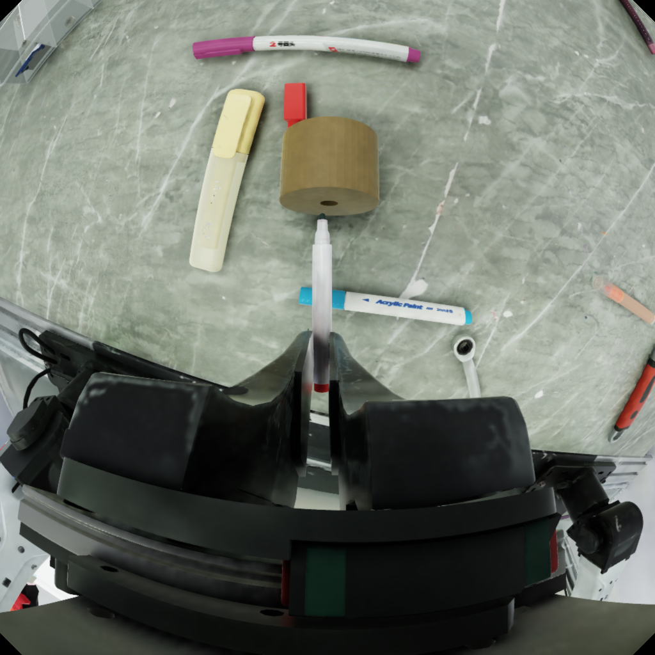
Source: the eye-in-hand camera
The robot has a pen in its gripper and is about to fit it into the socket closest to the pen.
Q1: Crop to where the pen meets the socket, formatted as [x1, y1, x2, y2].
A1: [280, 170, 380, 270]
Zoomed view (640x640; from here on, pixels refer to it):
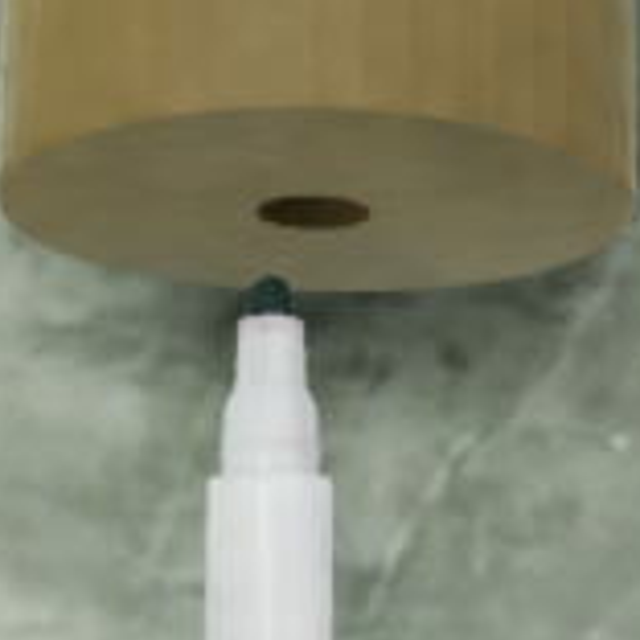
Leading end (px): [271, 277]
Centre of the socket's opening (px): [313, 212]
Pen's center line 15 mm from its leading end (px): [269, 471]
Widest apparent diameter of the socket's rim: 115 px
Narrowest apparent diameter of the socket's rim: 33 px
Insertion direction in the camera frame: [0.02, -0.99, -0.10]
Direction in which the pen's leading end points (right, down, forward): [0.00, -0.99, -0.12]
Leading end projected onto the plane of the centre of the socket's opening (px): [273, 203]
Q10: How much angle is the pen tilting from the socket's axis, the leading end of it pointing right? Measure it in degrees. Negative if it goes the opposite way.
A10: -1
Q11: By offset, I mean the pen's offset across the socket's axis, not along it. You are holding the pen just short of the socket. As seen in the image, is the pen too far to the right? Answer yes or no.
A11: No
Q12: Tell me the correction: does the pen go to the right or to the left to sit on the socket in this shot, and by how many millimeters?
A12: To the right, 3.1 millimeters
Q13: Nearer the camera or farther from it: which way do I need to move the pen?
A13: Farther from it.
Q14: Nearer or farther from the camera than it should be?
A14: nearer
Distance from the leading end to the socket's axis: 3.8 mm
